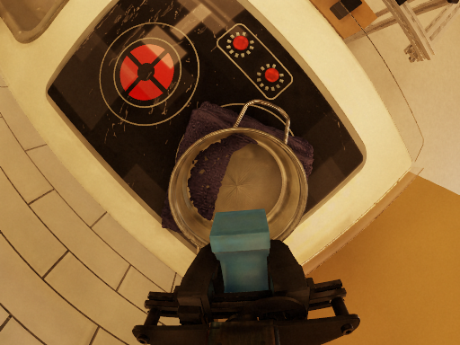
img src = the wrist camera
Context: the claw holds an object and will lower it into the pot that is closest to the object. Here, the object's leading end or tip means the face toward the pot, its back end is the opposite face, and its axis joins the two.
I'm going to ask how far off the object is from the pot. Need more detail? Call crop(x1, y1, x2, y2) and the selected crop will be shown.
crop(100, 75, 370, 345)
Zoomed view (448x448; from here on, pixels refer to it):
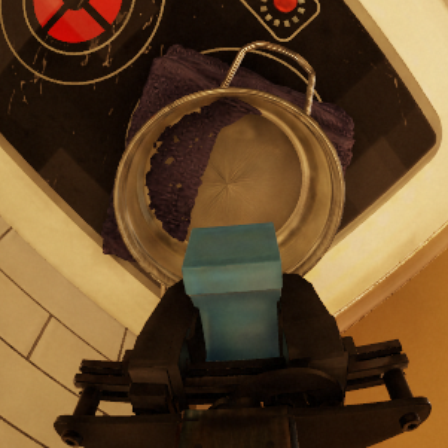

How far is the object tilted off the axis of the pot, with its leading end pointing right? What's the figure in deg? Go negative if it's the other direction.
4

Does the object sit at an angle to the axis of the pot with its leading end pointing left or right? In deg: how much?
right, 4°

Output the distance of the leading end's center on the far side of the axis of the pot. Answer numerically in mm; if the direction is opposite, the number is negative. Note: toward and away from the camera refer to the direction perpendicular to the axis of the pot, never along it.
26.7

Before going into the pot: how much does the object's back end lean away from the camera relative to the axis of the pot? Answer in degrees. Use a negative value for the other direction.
-1
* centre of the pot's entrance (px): (231, 208)
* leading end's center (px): (239, 296)
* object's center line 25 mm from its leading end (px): (239, 339)
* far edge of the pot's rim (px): (244, 299)
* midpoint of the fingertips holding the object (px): (239, 296)
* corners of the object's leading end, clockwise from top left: (191, 227), (273, 221), (278, 350), (210, 354)
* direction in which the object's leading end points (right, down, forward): [0.05, -0.27, 0.96]
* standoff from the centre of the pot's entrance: 24.9 mm
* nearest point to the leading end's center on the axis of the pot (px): (236, 235)
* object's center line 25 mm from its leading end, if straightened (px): (245, 339)
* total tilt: 5°
